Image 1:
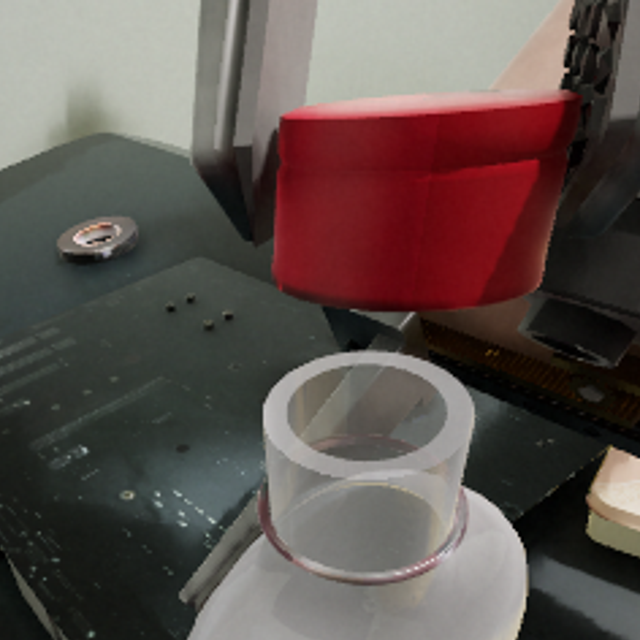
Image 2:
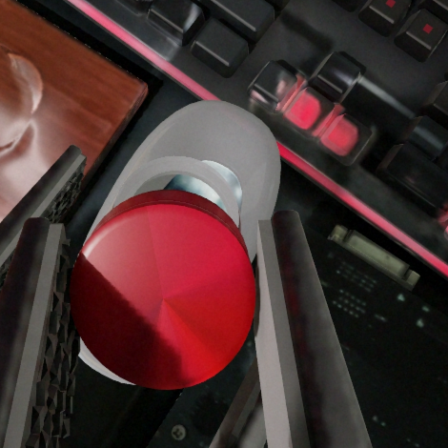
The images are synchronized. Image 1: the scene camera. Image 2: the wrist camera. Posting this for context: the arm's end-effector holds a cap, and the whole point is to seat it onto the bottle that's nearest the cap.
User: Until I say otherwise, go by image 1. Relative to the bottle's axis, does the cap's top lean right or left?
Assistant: right
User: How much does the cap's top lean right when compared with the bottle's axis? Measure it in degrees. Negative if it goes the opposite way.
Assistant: 3
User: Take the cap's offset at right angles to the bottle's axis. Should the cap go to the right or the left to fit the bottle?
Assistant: It should go to the left.
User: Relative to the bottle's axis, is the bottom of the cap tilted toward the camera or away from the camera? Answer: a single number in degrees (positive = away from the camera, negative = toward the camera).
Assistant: -13
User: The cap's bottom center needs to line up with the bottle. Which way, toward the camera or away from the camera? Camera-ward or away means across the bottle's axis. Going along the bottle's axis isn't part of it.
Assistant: toward
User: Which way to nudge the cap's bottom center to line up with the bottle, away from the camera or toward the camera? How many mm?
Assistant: toward, 11.0 mm
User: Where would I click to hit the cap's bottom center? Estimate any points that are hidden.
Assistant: (396, 273)
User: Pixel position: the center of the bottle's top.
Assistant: (363, 408)
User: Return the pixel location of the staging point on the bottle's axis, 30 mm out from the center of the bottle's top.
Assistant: (379, 152)
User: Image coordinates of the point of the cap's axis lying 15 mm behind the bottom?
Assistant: (415, 131)
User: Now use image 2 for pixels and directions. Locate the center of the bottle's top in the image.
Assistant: (175, 218)
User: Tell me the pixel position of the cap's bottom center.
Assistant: (167, 273)
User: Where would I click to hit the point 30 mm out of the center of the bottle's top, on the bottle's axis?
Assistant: (176, 200)
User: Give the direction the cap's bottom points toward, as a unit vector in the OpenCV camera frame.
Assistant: [0.01, -0.08, 1.00]
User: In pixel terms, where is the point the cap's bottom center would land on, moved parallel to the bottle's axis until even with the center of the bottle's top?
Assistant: (167, 275)
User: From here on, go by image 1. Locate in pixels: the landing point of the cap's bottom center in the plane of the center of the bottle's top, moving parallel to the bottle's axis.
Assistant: (389, 357)
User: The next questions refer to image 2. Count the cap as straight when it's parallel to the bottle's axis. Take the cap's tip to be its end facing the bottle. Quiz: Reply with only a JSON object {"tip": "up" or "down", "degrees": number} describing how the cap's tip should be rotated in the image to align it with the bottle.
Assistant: {"tip": "down", "degrees": 14}
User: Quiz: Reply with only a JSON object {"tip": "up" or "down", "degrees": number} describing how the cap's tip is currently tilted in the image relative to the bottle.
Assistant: {"tip": "up", "degrees": 14}
